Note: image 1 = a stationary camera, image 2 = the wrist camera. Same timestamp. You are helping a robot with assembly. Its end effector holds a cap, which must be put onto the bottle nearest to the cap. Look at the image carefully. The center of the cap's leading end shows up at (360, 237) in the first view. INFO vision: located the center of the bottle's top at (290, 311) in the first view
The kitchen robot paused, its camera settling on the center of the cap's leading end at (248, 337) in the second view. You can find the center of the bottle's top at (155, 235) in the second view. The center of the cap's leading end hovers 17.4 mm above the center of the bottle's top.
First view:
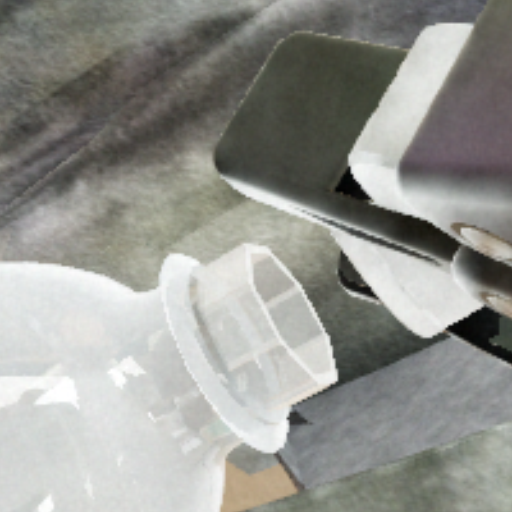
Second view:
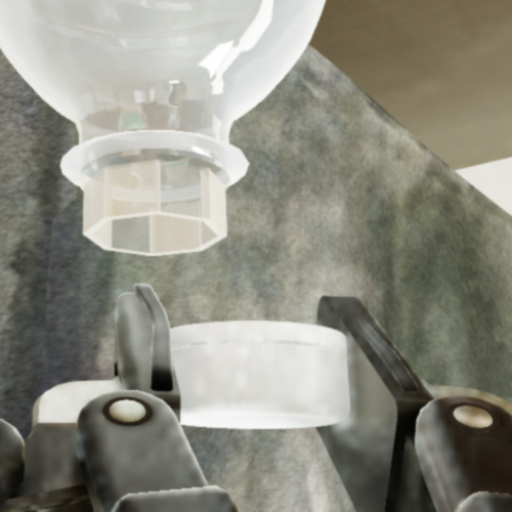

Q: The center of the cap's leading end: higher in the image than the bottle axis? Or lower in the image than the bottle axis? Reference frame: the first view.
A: Higher

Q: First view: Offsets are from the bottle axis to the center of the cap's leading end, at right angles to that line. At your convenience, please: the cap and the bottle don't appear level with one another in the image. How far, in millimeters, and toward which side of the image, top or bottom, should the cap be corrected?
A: Toward the bottom, 3.9 mm

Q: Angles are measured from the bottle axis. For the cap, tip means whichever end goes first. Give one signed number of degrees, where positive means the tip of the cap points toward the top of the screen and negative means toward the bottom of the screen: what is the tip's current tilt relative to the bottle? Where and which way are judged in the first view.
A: -3

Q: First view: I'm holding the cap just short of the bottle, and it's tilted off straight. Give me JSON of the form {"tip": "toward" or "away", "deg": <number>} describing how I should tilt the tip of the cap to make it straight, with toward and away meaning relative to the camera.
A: {"tip": "away", "deg": 2}

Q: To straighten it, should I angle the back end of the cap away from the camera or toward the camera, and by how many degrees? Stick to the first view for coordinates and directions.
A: Toward the camera, 2 degrees

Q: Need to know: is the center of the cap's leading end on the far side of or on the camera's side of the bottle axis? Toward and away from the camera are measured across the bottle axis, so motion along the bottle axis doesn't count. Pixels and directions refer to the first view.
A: Camera's side

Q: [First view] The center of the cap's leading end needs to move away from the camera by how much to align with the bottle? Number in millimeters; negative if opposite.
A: +13.9
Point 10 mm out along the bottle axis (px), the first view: (349, 278)
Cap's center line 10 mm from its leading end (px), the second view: (251, 405)
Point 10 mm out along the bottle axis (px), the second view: (155, 295)
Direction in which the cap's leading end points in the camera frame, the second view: [0.02, -0.93, 0.37]
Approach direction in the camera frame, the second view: [0.02, -0.91, 0.42]
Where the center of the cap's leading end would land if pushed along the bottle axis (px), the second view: (243, 228)
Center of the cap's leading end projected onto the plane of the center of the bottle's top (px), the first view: (248, 300)
